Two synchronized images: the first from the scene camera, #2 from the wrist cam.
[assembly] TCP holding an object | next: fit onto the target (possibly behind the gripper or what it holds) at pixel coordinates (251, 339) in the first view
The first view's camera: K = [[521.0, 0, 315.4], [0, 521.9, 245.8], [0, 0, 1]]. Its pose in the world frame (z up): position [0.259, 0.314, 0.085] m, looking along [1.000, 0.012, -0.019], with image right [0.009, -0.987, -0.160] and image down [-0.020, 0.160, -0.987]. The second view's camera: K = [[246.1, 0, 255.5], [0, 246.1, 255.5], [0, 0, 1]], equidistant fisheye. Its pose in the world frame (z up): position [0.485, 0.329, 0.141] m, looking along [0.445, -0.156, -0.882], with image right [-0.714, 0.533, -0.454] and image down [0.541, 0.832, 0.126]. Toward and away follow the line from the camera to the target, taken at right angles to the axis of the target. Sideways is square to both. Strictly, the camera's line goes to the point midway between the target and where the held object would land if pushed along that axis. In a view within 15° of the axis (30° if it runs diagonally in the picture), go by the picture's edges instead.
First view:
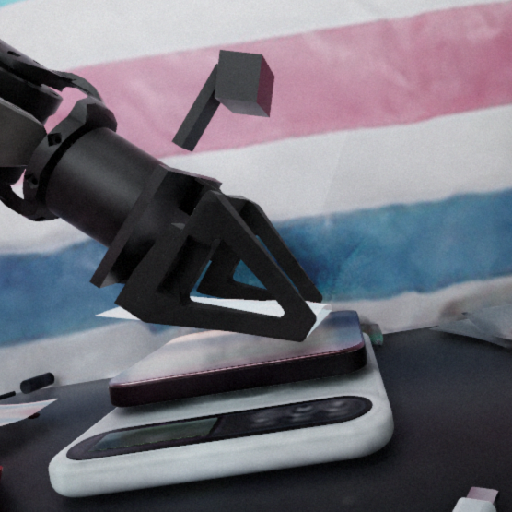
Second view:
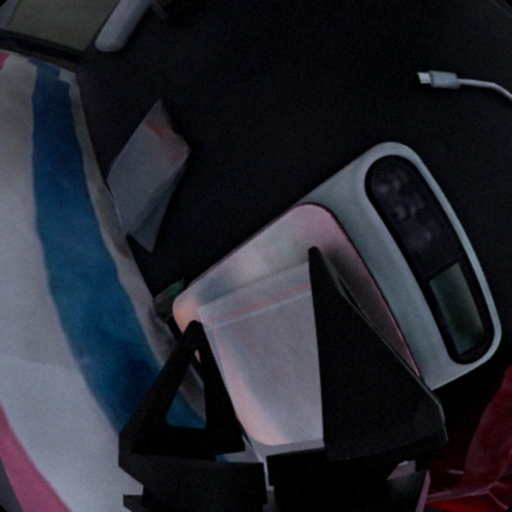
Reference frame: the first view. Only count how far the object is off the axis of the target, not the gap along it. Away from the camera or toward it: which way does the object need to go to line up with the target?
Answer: away

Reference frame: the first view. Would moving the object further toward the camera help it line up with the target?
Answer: No

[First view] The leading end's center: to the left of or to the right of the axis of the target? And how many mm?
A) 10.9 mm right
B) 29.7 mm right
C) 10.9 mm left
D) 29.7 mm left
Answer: C

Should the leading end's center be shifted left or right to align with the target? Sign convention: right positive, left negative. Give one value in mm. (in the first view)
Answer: +10.9

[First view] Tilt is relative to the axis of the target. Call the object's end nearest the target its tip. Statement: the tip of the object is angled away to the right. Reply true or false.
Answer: false

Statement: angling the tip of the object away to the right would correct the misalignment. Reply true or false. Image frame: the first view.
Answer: true

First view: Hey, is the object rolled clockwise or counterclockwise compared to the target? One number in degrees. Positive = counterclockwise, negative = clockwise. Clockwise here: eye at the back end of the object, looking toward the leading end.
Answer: -1

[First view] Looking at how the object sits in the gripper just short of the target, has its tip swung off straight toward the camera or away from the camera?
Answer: Its tip has swung 5° away from the camera.

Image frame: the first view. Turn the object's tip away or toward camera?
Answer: toward
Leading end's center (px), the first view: (227, 313)
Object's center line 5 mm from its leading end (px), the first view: (228, 304)
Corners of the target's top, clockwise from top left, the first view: (96, 387), (177, 335), (356, 307), (366, 346)
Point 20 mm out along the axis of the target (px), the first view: (246, 305)
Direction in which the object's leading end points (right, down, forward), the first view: [-0.08, 1.00, 0.06]
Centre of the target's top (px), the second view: (282, 359)
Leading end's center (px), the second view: (291, 388)
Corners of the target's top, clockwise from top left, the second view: (165, 303), (316, 189), (432, 405), (258, 447)
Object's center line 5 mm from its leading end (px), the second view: (286, 391)
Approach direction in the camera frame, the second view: [0.45, -0.13, 0.88]
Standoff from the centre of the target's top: 18.5 mm
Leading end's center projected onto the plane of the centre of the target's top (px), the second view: (303, 368)
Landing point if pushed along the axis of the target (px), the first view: (233, 345)

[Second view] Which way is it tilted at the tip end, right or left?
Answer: right

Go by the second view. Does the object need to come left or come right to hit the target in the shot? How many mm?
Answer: Left, 12.2 mm
